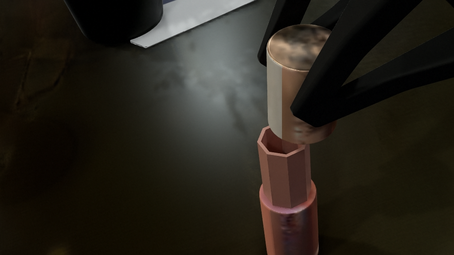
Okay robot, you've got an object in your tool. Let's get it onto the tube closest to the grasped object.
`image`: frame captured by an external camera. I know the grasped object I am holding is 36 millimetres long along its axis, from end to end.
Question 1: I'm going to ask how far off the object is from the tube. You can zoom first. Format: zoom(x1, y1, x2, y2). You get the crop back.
zoom(240, 20, 440, 220)
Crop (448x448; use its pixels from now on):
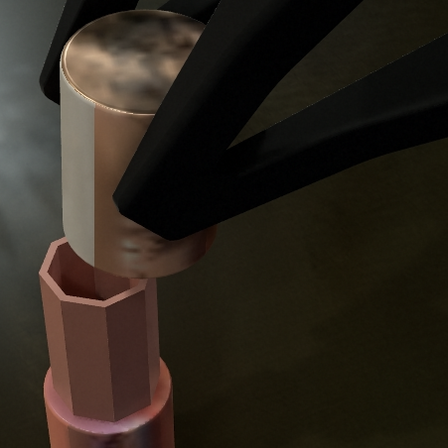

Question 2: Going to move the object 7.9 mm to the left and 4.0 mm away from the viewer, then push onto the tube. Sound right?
Not yet. Tilt the object's tail end 4° to the left, pivoting on its leading end. Then make that move, and slide it straight on.
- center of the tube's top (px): [96, 265]
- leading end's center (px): [139, 225]
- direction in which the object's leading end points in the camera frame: [0.06, 0.70, 0.71]
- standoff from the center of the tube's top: 12.9 mm
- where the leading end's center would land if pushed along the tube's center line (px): [142, 278]
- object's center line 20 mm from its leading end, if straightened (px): [134, 134]
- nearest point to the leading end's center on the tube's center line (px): [91, 212]
